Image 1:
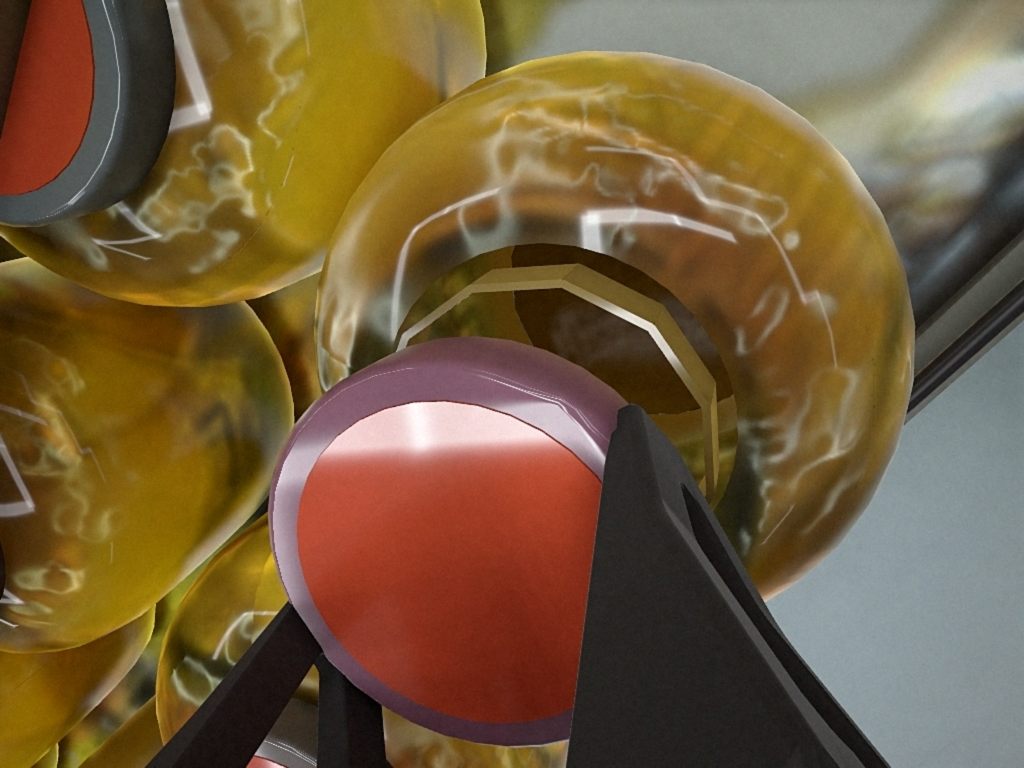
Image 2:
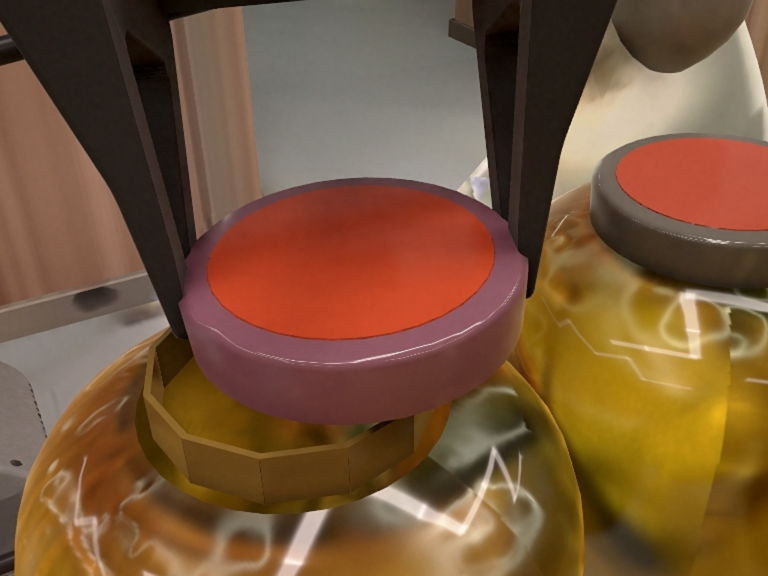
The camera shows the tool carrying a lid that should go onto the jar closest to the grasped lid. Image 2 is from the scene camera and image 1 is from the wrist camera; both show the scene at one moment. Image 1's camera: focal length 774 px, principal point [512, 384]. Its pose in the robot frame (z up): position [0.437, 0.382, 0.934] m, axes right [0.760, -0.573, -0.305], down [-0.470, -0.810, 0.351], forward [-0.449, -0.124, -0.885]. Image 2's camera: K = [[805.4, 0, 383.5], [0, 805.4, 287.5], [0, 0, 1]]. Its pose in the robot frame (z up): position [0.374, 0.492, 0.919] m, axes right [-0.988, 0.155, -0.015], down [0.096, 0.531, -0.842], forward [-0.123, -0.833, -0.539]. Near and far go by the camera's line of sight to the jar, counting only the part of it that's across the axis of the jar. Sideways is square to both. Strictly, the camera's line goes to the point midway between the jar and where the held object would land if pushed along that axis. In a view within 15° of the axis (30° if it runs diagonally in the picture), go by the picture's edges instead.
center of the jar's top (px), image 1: [535, 450]
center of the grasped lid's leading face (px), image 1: [487, 528]
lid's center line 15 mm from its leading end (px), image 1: [459, 572]
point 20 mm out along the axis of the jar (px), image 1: [499, 505]
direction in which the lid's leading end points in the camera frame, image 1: [0.28, -0.31, 0.91]
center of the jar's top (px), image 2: [292, 353]
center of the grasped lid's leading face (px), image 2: [356, 309]
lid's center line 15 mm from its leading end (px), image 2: [350, 251]
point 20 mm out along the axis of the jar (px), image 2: [285, 273]
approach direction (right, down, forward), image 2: [0.01, 0.84, 0.54]
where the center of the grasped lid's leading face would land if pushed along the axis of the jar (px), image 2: [357, 327]
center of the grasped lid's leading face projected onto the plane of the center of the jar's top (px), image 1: [496, 515]
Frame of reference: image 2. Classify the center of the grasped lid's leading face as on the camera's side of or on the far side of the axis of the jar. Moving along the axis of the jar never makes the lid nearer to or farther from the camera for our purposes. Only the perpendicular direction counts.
far side
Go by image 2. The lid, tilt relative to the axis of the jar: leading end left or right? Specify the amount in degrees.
right, 3°
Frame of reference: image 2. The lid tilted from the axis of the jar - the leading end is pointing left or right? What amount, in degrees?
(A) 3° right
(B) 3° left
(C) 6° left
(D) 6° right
A
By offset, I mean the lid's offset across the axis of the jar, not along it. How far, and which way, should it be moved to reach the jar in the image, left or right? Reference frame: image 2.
14.3 mm left
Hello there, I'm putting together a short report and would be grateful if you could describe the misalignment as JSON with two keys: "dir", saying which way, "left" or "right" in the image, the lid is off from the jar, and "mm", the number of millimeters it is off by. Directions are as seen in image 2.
{"dir": "right", "mm": 14.3}
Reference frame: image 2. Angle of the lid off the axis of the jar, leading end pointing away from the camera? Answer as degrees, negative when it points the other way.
2
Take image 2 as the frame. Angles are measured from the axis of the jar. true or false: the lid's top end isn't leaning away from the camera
true
